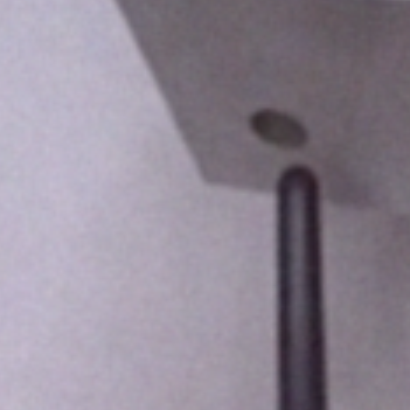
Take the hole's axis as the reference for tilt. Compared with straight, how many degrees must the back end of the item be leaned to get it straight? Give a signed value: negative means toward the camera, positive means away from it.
-5°
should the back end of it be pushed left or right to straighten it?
left
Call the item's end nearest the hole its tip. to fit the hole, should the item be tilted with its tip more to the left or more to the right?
right
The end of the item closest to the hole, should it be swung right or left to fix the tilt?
It should be swung right.
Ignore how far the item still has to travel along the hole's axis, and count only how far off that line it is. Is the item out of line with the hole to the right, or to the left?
right
